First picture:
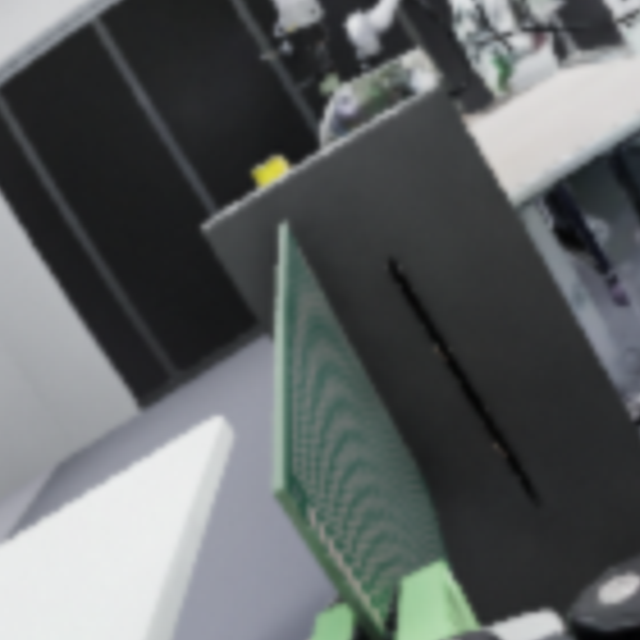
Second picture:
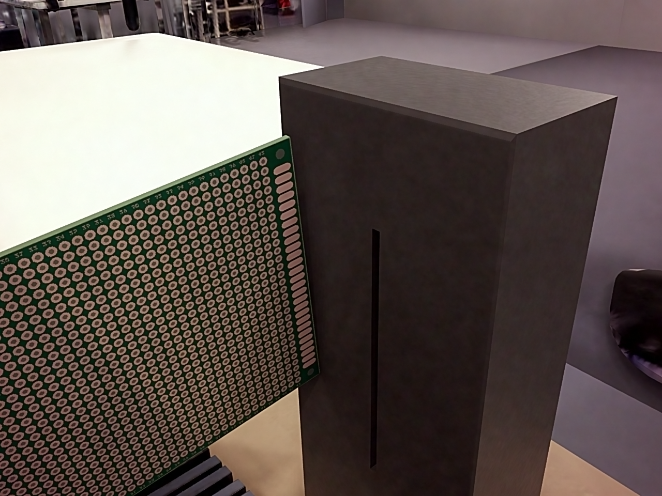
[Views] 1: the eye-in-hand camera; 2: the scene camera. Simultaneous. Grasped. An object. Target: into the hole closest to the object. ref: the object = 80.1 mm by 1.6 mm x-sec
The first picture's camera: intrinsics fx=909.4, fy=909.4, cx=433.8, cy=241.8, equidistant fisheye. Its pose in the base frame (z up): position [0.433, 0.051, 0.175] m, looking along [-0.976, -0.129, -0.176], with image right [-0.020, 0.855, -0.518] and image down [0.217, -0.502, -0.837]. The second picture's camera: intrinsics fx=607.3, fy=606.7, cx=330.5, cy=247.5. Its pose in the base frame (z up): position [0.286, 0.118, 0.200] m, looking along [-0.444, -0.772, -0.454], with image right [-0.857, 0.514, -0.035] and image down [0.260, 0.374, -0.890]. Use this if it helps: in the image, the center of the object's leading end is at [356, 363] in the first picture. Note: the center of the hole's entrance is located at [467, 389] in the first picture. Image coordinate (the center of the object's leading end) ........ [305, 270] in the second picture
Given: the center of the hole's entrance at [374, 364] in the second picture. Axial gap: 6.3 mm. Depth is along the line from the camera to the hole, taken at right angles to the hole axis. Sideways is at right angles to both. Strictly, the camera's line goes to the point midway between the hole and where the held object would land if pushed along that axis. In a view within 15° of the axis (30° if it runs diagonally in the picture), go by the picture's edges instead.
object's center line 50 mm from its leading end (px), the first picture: [375, 460]
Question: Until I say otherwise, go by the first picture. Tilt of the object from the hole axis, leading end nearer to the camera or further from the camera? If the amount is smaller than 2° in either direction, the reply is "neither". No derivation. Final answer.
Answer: nearer
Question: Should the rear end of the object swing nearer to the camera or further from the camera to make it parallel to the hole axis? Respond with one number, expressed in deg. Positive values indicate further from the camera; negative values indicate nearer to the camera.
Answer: -8.2
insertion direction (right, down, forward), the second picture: [0.75, -0.32, 0.58]
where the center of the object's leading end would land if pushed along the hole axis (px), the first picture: [355, 356]
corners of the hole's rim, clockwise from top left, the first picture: [383, 261], [392, 256], [544, 503], [536, 508]
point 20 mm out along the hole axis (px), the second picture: [318, 398]
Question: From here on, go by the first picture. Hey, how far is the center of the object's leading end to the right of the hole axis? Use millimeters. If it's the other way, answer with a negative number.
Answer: -23.5
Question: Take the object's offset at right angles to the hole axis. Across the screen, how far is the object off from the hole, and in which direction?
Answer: 23.5 mm to the left
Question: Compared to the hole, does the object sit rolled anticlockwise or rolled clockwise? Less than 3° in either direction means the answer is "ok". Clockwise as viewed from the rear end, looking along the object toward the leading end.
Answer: clockwise
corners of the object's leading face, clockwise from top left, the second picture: [286, 134], [290, 137], [320, 373], [317, 370]
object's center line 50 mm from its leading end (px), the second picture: [132, 365]
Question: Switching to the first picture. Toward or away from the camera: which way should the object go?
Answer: Away from the camera
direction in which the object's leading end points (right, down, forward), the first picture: [-0.15, -0.27, 0.95]
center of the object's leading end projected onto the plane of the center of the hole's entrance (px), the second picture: [323, 263]
